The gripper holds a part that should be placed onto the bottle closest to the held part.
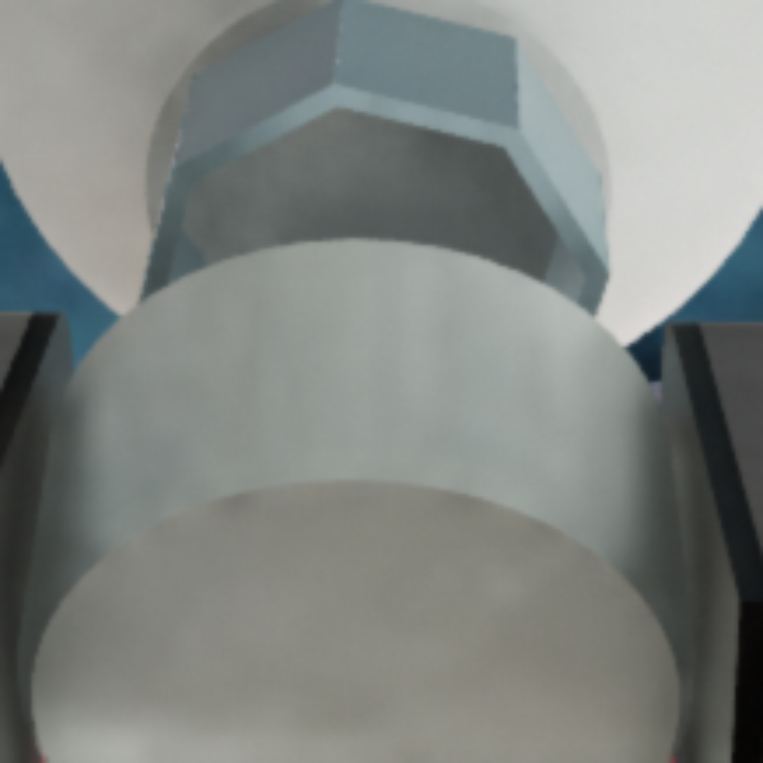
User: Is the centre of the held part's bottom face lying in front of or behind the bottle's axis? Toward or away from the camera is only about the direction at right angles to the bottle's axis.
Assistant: behind
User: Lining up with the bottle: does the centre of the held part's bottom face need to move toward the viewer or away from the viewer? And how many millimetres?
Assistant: toward, 1.7 mm
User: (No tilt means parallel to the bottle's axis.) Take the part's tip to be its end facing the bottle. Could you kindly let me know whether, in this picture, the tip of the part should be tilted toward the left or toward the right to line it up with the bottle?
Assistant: The tip should be tilted toward the right.
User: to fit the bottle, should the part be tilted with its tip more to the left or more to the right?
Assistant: right
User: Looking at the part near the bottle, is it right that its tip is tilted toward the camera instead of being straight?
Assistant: Yes
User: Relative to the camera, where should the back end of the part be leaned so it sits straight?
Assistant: Toward the camera
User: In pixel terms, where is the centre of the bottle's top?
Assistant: (370, 300)
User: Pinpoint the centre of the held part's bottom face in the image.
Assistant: (359, 479)
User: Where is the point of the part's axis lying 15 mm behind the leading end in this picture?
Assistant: (356, 679)
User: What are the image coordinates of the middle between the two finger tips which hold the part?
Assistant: (363, 508)
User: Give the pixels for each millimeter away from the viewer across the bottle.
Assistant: 13.6
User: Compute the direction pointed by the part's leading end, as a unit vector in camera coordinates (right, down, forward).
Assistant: [0.02, -0.60, 0.80]
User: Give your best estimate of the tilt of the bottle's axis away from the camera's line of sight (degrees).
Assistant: 30°
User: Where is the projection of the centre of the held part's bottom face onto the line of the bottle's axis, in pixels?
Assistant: (359, 454)
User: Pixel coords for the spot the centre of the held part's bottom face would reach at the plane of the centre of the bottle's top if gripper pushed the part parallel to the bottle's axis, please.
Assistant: (369, 324)
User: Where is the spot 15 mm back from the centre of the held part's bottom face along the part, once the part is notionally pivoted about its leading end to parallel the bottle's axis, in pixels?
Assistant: (348, 639)
